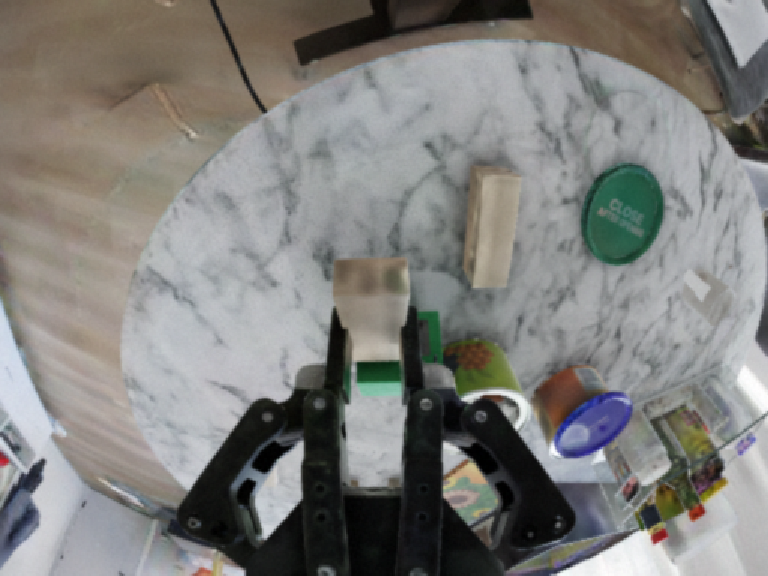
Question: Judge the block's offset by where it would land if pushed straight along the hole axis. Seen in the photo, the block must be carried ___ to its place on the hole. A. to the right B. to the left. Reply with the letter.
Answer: A
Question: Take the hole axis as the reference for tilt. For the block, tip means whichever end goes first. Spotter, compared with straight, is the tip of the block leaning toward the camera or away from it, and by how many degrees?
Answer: Toward the camera, 3°
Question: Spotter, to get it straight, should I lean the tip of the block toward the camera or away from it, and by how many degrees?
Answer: Away from the camera, 3°
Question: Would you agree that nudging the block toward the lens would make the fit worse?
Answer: Yes
